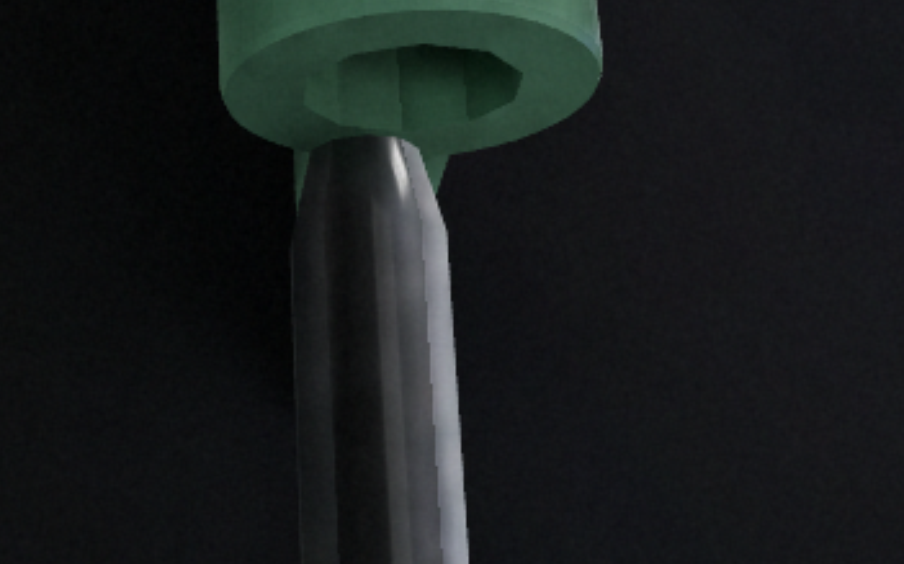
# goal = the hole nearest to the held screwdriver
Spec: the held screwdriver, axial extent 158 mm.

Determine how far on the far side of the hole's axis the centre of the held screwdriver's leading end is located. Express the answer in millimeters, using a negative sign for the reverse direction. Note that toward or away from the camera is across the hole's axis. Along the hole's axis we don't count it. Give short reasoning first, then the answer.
Leading end at x=363, y=155, hole at x=412, y=89
Gap along the axis ≈ 2.8 mm
Pushed straight in, it lands at x=360, y=106
Its miss has a component of 13.7 px to the far side
Scale that way ≈ 7.27 px/mm
Offset = 13.7 / 7.27 = 1.9 mm
=> 1.9

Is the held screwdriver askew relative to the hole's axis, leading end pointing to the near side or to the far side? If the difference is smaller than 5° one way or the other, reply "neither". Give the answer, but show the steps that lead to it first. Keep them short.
If it were straight, the held screwdriver would be seen about 69° from end-on
It's seen about 69° from end-on
Its tail end leans 69 - 69 = 0°
=> neither

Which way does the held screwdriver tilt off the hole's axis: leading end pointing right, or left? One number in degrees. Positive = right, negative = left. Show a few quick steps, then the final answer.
Leading end at x=363, y=155
10 mm back along its center line: x=372, y=338
If it were straight, that would be at x=374, y=338
The difference has a component of 1.6 px left
At about 19.55 px/mm, that's 1.6 / 19.55 = 0.1 mm
Its tail end leans asin(0.1 / 10) = 1° that way, so its leading end points right
=> 1
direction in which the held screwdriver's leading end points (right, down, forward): [-0.05, -0.88, 0.47]
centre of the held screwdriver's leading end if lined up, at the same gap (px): x=415, y=139
